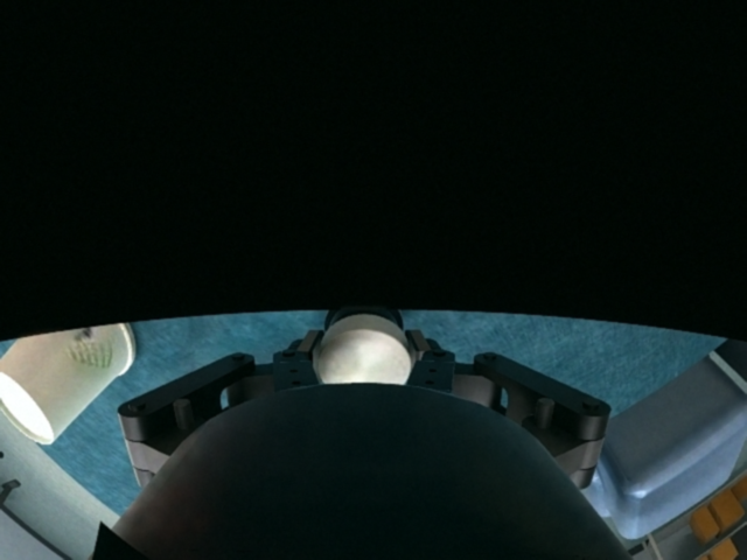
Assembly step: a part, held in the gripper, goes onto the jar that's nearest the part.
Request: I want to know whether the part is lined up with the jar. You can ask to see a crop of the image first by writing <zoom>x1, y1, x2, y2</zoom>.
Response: <zoom>280, 270, 430, 420</zoom>
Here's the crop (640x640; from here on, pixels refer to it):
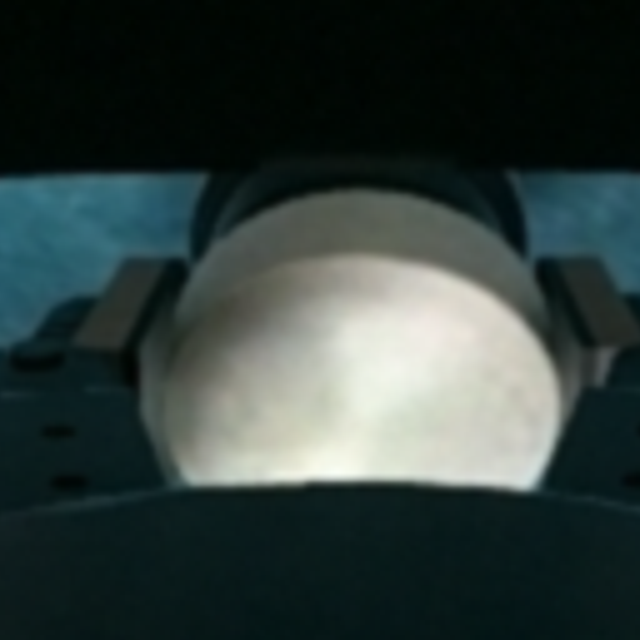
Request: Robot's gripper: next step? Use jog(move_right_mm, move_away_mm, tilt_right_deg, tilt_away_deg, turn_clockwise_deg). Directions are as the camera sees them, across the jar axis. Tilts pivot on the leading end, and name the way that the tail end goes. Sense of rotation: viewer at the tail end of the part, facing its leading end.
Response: jog(-0.6, 2.0, 0, -1, 0)
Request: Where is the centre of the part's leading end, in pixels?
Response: (361, 347)
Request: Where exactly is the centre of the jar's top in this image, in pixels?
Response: (357, 315)
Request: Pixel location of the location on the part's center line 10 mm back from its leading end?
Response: (361, 406)
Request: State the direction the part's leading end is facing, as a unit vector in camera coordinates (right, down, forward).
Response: [-0.02, -0.44, 0.90]
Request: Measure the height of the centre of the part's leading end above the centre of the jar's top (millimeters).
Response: 9
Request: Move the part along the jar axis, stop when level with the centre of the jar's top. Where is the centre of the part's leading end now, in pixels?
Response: (362, 300)
